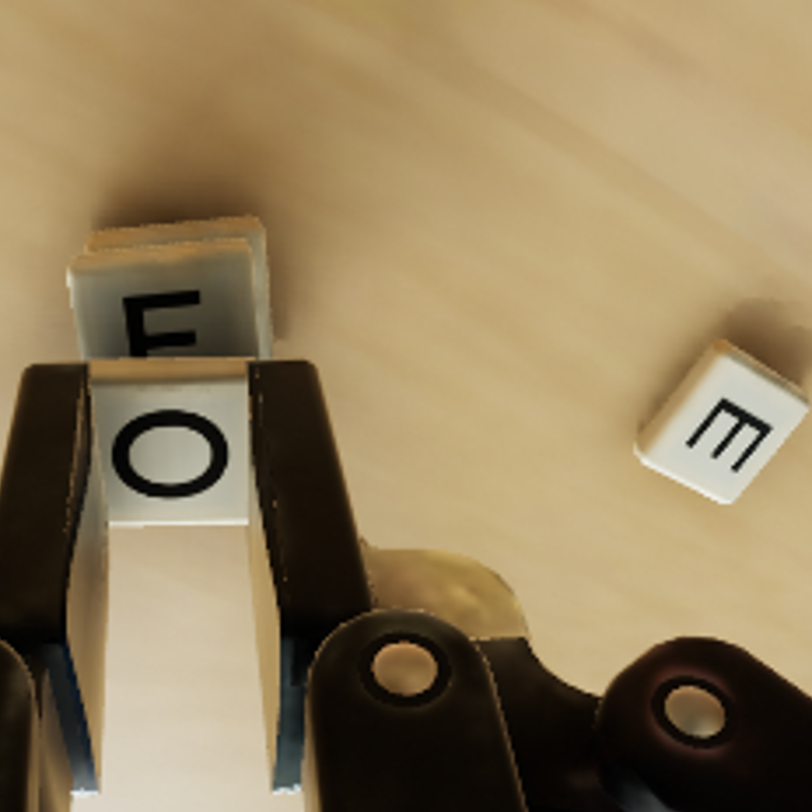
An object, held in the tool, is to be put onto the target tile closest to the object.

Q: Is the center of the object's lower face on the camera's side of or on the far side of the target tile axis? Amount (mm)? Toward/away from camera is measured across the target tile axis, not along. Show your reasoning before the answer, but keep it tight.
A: Leading end at x=170, y=433, target tile at x=168, y=341
Gap along the axis ≈ 4.3 mm
Pushed straight on, it lands at x=169, y=410
Its miss has a component of 69.3 px away from the camera
Scale that way ≈ 8.17 px/mm
Offset = 69.3 / 8.17 = 8.5 mm
Final answer: 8.5 mm to the far side
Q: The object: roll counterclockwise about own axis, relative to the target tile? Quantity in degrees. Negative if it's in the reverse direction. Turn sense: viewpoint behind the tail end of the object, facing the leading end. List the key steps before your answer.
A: Across its leading end, its midline runs from x=79, y=434 to x=261, y=431
Matched to the target tile, that would run from x=80, y=441 to x=261, y=425
So it's rolled about 5° clockwise
Final answer: -5
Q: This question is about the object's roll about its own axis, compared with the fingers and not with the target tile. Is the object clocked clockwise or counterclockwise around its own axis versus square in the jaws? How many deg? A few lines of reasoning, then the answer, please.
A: Across its leading end, its midline runs from x=79, y=434 to x=261, y=431
Square in the fingers, that would run from x=79, y=436 to x=261, y=430
So it's rolled about 1° clockwise
Final answer: 1° clockwise
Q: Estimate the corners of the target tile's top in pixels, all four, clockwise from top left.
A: x=63, y=267, x=254, y=249, x=265, y=409, x=90, y=425
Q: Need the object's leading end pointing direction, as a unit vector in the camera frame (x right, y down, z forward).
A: [-0.02, -0.49, 0.87]
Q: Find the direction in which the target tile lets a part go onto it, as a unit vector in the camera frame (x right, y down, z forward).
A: [-0.02, -0.50, 0.87]
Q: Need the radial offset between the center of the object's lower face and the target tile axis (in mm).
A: 8.5
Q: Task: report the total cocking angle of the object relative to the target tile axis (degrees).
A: 1
